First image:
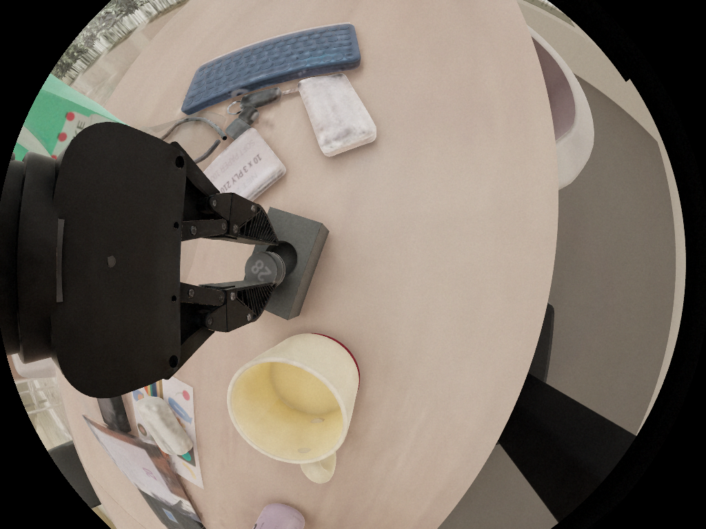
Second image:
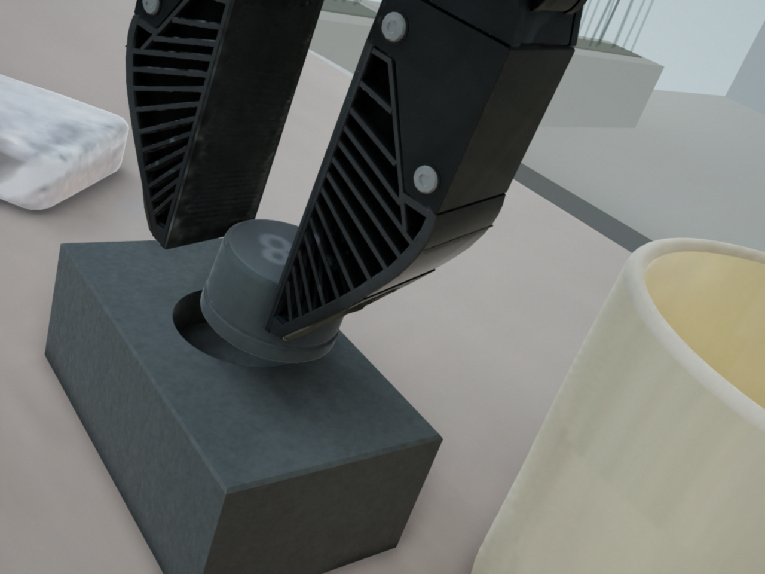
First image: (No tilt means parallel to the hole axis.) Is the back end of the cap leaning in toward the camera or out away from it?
toward
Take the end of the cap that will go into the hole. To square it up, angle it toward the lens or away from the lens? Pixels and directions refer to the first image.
Toward the lens
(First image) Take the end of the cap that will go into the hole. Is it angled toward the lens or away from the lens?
Away from the lens
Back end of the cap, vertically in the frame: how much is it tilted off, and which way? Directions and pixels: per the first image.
4.0°, down
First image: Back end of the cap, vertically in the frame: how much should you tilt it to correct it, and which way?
4.0°, up
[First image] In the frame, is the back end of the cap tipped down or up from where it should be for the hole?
down
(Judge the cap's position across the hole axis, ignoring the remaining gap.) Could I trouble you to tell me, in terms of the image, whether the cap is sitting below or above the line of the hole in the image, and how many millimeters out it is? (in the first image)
Below, 11 mm
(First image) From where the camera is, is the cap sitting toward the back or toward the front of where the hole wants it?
back
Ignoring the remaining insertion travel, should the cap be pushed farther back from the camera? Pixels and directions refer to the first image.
No.
